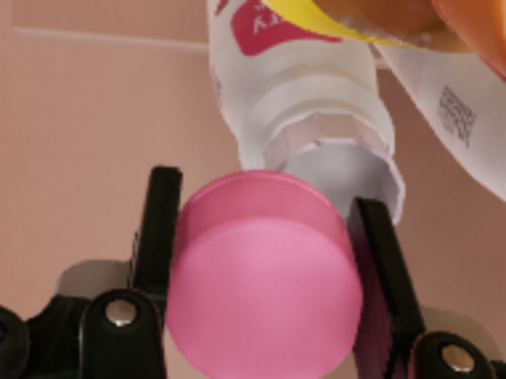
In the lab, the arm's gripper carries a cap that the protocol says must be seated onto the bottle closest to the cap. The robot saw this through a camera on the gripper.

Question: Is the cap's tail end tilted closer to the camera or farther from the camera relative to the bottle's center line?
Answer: closer
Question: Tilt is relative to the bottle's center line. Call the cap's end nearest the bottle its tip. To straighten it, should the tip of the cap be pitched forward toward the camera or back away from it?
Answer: The tip should be pitched forward toward the camera.
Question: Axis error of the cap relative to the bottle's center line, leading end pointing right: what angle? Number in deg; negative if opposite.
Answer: 2
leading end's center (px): [258, 248]
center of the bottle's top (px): [335, 199]
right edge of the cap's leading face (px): [347, 231]
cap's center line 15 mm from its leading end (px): [262, 296]
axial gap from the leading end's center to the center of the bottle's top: 12.7 mm
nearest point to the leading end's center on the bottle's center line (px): [347, 235]
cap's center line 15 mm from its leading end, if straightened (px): [265, 300]
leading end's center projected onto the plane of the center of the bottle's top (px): [253, 212]
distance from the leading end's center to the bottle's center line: 19.7 mm
